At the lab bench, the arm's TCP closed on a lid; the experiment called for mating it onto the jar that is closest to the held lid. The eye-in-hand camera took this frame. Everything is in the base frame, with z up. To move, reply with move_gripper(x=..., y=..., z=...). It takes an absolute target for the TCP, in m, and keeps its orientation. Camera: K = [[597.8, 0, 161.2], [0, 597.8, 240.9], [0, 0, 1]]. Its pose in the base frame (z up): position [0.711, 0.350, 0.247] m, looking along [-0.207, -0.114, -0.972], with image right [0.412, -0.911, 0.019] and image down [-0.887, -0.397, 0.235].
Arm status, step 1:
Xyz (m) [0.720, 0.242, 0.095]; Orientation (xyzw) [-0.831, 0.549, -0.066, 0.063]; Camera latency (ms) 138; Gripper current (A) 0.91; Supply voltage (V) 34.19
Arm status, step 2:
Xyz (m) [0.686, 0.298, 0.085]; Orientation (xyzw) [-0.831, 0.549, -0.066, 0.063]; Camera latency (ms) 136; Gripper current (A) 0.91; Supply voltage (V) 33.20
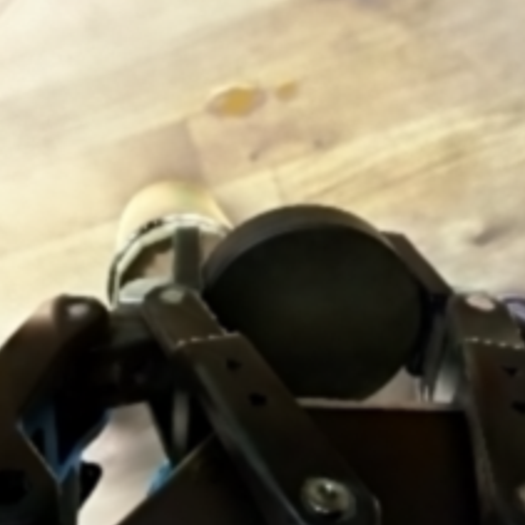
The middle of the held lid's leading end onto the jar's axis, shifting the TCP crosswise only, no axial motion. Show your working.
Now at [0.686, 0.298, 0.085]
Move by [-0.020, 0.019, 0.000]
x: 0.686 - 0.020 = 0.666
y: 0.298 + 0.019 = 0.317
z: 0.085 + 0.000 = 0.085
So: move_gripper(x=0.666, y=0.317, z=0.085)

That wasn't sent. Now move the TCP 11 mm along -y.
move_gripper(x=0.686, y=0.287, z=0.085)
